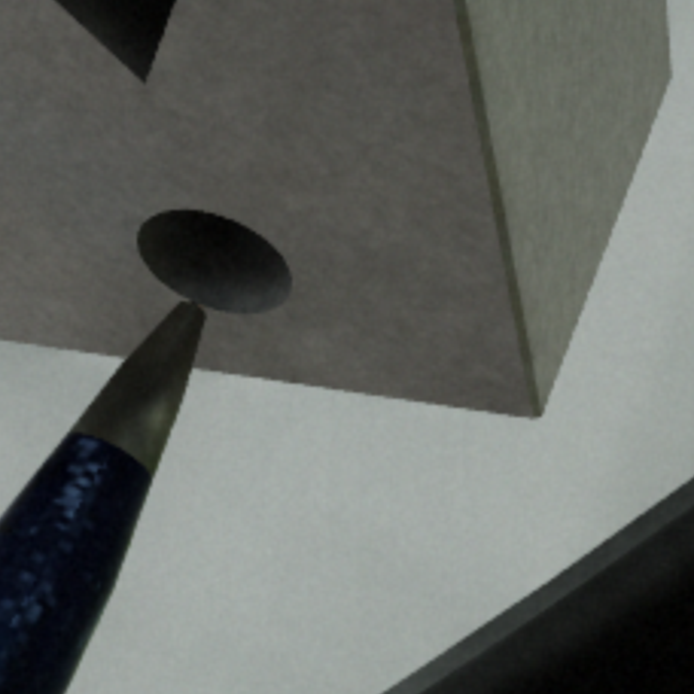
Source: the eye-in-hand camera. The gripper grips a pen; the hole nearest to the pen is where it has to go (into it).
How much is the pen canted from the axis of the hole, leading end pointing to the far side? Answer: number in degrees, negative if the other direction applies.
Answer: -7
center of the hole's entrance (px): [213, 263]
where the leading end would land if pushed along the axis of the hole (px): [213, 265]
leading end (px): [192, 310]
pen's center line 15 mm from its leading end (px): [102, 469]
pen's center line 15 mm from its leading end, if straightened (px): [118, 466]
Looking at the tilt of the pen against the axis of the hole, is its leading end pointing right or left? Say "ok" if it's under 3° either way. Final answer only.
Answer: right
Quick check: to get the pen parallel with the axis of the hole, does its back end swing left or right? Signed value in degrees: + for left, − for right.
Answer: -4
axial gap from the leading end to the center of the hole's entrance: 4.5 mm
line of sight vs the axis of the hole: 57°
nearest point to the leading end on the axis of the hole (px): [192, 308]
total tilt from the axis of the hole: 8°
